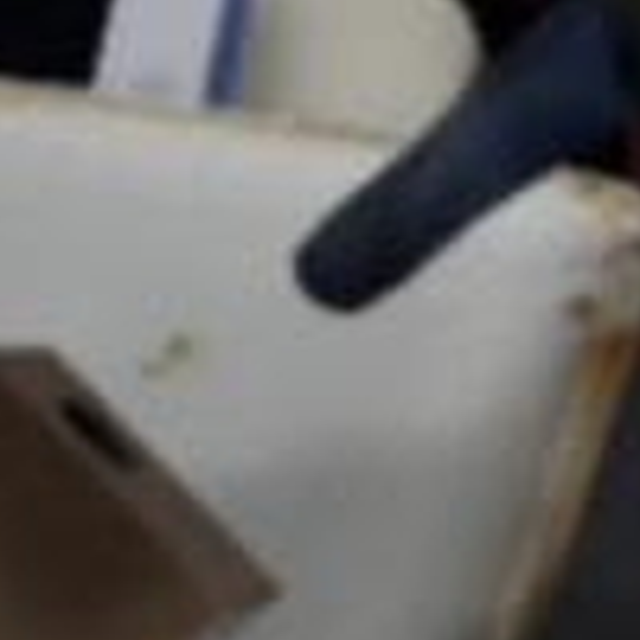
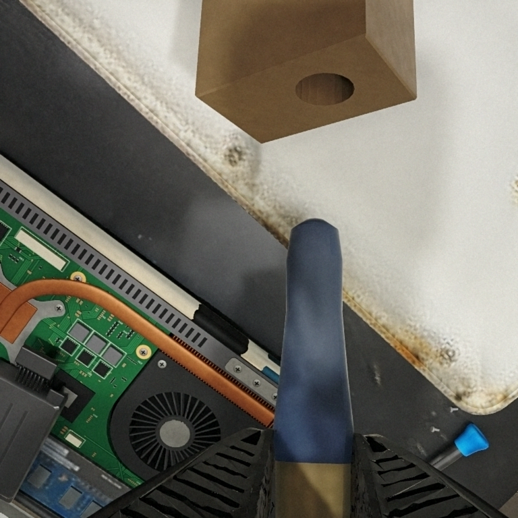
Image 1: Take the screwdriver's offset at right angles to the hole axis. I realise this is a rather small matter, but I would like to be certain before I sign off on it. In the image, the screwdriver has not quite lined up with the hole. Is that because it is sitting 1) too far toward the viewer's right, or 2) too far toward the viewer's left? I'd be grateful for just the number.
1

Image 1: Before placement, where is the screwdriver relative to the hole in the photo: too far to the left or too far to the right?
It's too far to the right.

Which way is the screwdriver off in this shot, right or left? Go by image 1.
It's off to the right.

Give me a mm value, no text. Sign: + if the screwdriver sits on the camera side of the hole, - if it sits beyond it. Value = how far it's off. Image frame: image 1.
-1.9

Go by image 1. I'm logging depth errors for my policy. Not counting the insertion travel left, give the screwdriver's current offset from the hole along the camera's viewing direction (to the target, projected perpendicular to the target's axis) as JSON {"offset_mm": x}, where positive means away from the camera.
{"offset_mm": 1.9}

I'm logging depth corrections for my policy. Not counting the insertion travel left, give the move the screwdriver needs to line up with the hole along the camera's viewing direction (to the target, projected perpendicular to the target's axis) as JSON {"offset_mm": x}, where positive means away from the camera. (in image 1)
{"offset_mm": -1.9}
